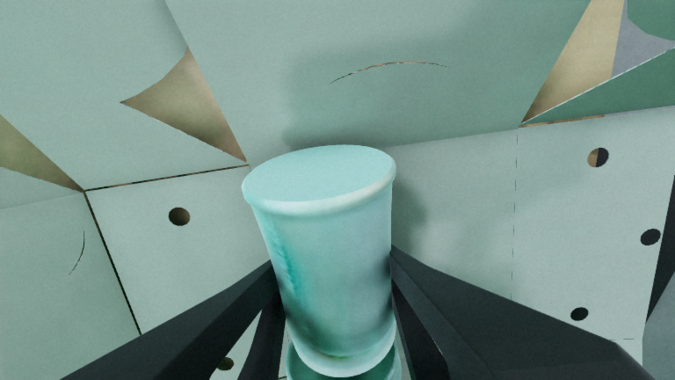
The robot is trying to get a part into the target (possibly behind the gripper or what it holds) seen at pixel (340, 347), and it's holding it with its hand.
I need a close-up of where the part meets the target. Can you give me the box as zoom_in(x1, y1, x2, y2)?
zoom_in(180, 50, 510, 380)
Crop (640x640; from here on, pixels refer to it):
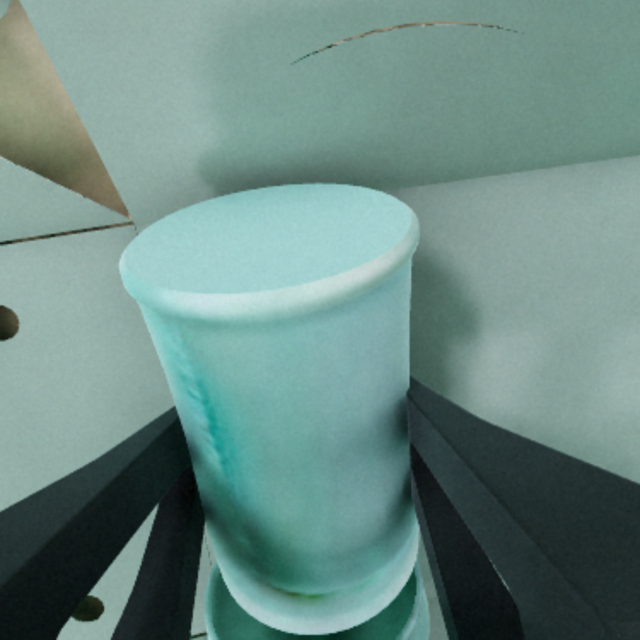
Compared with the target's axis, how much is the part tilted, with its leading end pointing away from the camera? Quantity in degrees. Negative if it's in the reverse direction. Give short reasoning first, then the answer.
If it were straight, the part would be seen about 49° from end-on
It's seen about 38° from end-on
Its tail end leans 49 - 38 = 11° nearer to the camera, so its leading end points further from the camera
So: 11
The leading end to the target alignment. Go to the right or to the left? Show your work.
Leading end at [317, 528], target at [312, 576]
Gap along the axis ≈ 10.3 mm
Pushed straight in, it lands at [322, 563]
Its miss has a component of 12.0 px to the right
Scale that way ≈ 4.22 px/mm
Offset = 12.0 / 4.22 = 2.8 mm
So: Left
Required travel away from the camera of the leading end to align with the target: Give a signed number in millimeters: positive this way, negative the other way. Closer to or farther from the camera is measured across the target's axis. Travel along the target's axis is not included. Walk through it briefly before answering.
Leading end at [317, 528], target at [312, 576]
Gap along the axis ≈ 10.3 mm
Pushed straight in, it lands at [322, 563]
Its miss has a component of 10.4 px further from the camera
Scale that way ≈ 3.43 px/mm
Offset = 10.4 / 3.43 = 3.0 mm
So: -3.0
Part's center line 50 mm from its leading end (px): [288, 352]
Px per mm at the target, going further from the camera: 3.5
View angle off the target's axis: 45°
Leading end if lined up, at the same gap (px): [306, 540]
